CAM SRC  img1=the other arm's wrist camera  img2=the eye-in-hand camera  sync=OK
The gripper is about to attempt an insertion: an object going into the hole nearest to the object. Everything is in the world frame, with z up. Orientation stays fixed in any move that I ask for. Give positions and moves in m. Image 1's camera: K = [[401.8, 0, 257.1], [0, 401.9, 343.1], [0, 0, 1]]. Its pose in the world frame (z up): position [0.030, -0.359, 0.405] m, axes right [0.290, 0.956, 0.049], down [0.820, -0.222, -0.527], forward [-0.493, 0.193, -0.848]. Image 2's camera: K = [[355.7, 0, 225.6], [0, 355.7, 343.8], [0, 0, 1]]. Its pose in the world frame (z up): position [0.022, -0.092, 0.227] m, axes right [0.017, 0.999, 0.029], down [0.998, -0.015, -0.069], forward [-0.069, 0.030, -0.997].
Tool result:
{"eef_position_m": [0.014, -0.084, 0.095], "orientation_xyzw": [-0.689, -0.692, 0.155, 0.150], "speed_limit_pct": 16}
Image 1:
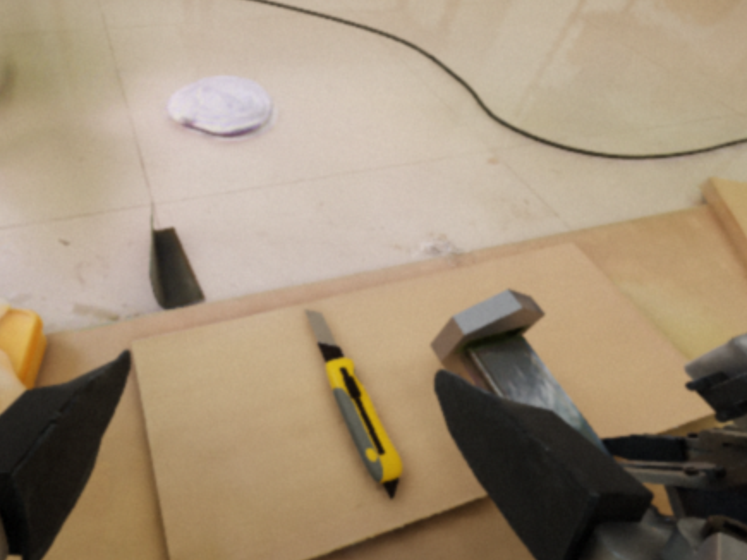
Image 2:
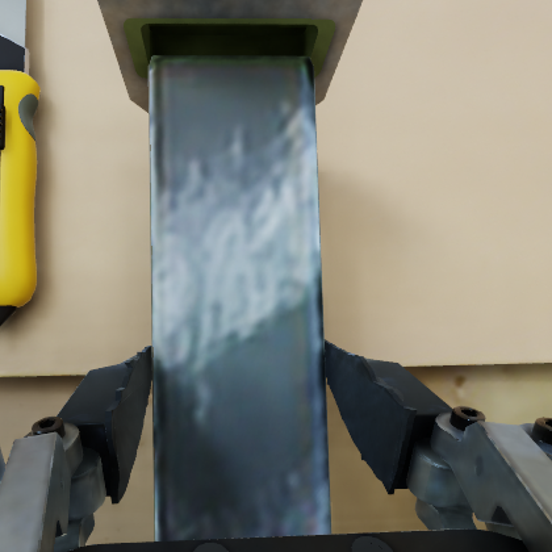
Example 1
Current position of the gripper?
[0.014, -0.084, 0.095]
